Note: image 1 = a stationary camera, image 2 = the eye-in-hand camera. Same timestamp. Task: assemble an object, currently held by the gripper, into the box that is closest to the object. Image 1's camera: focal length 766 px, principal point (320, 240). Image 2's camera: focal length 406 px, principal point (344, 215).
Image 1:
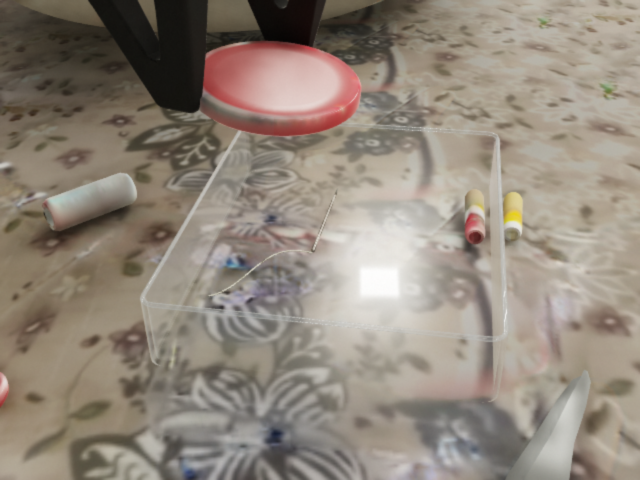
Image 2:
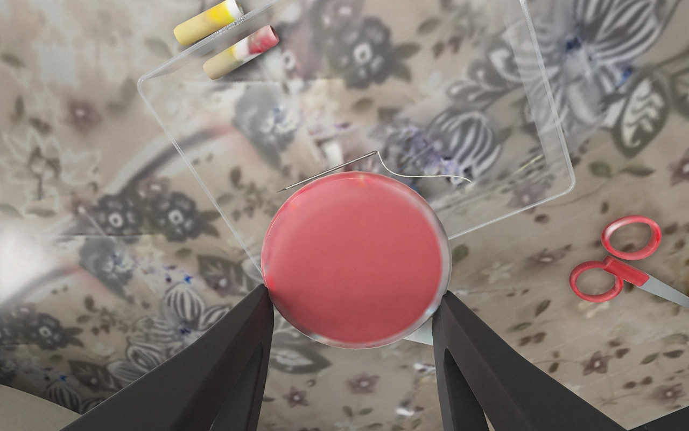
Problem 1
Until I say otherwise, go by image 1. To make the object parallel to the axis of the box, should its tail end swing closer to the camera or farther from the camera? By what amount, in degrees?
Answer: Farther, 5°
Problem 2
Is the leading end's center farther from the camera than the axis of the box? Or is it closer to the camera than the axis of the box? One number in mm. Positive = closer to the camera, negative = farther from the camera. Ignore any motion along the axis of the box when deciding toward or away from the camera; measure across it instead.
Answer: -16.5
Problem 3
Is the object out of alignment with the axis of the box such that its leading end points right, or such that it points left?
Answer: Left
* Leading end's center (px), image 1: (274, 94)
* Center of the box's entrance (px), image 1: (347, 203)
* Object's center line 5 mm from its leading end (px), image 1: (275, 77)
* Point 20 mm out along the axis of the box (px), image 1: (348, 139)
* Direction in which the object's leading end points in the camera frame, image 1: [-0.09, 0.78, 0.62]
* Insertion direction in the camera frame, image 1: [0.01, 0.83, 0.56]
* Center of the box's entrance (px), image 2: (362, 137)
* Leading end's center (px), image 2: (355, 260)
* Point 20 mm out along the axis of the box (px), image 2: (362, 158)
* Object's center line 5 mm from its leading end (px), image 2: (355, 268)
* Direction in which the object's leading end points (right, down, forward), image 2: [0.04, -0.30, 0.95]
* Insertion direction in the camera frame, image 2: [0.04, -0.42, 0.91]
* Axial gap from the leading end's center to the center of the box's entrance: 26.2 mm
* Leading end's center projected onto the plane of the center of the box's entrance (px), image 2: (357, 217)
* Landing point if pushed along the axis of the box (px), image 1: (278, 176)
